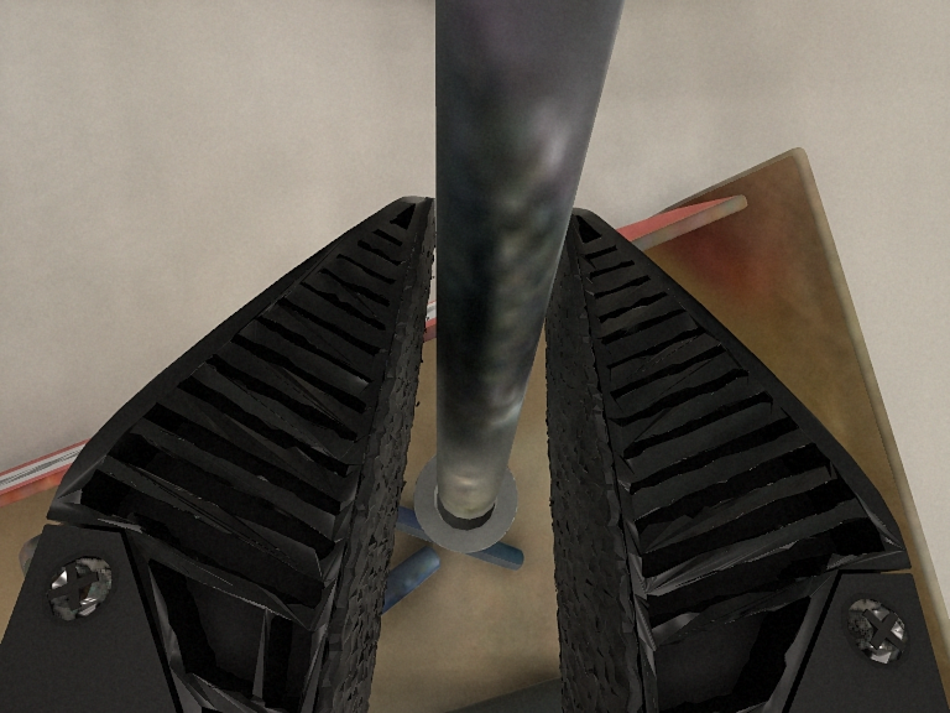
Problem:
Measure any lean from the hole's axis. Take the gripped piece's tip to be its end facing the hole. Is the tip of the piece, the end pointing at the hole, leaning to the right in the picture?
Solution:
No
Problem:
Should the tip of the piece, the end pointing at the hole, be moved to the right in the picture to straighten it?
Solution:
Yes
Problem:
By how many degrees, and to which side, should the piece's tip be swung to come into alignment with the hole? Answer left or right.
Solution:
3 degrees, right
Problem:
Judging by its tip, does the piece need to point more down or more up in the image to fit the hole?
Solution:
up
